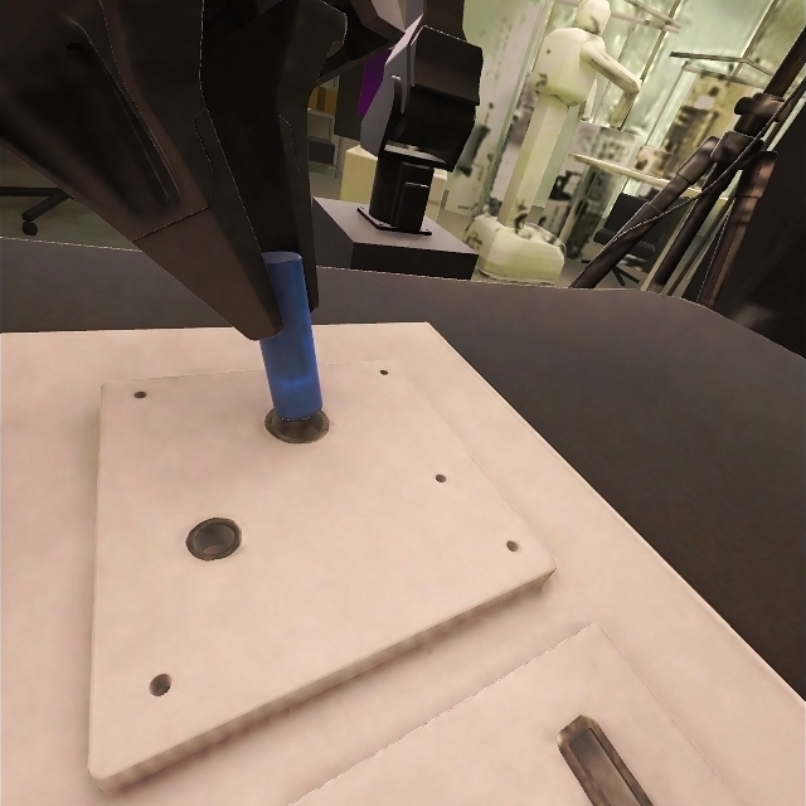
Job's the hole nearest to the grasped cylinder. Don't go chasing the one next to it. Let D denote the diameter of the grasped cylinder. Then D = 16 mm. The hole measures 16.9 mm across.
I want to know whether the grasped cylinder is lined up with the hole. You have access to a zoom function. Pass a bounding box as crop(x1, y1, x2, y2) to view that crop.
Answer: crop(110, 180, 410, 480)
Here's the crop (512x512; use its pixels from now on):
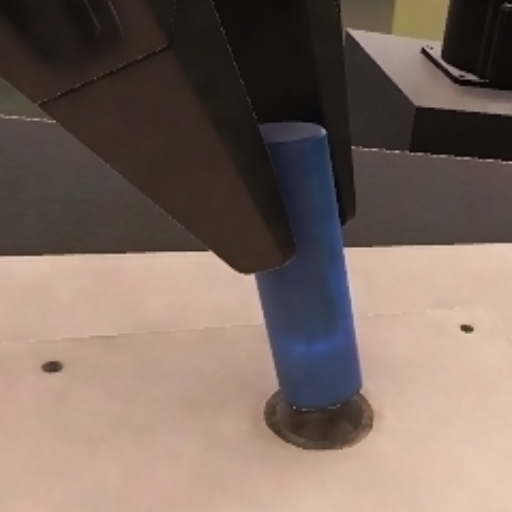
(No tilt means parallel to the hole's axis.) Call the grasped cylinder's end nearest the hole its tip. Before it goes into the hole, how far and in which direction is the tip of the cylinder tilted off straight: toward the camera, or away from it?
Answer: 7.3° toward the camera
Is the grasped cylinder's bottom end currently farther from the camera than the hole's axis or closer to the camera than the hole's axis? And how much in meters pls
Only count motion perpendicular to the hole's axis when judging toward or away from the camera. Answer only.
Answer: 0.0000 m
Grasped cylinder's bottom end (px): (322, 389)
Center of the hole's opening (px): (320, 412)
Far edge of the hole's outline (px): (323, 385)
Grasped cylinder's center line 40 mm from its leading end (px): (285, 187)
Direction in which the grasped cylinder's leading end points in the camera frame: [0.02, 0.85, 0.53]
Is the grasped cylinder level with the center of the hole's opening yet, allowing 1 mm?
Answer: No
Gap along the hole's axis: 0.0060 m
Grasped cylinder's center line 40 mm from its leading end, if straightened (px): (342, 201)
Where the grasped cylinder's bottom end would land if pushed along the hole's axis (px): (320, 412)
